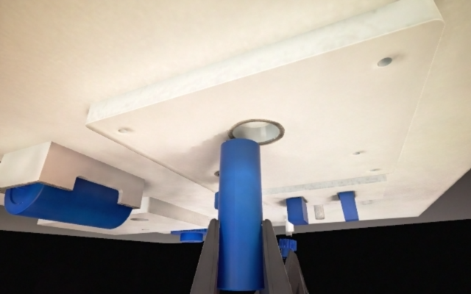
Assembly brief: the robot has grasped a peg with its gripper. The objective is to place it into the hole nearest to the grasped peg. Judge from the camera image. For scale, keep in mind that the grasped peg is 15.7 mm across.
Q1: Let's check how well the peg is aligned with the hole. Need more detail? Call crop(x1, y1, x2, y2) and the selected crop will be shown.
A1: crop(80, 40, 320, 280)
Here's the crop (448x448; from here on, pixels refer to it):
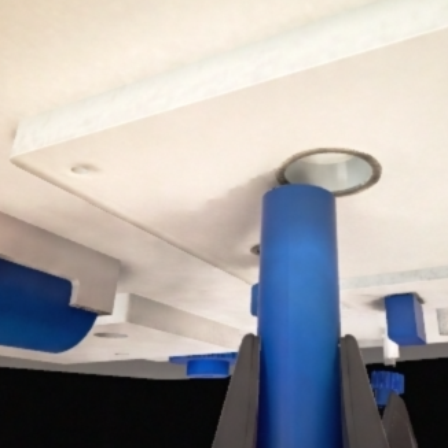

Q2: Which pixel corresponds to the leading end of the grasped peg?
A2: (298, 199)

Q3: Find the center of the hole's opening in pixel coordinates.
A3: (328, 175)

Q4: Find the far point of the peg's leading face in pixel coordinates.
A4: (300, 213)

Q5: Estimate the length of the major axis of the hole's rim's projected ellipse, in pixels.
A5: 88

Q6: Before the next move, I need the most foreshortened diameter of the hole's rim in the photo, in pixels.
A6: 41

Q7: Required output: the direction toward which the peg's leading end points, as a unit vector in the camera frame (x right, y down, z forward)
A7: [0.01, -0.91, 0.42]

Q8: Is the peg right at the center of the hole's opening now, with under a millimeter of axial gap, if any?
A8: No

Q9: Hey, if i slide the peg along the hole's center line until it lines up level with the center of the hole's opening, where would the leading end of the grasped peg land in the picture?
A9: (298, 179)

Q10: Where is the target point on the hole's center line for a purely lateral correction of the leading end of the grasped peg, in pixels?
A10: (328, 195)

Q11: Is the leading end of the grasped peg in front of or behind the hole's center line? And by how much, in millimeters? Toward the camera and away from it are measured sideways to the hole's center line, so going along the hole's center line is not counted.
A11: 1.4 mm behind

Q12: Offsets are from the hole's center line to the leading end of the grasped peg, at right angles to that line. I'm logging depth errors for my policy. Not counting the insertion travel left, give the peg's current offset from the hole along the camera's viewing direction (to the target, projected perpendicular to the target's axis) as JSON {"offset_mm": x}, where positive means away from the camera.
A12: {"offset_mm": 1.4}

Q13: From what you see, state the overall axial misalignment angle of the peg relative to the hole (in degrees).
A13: 1
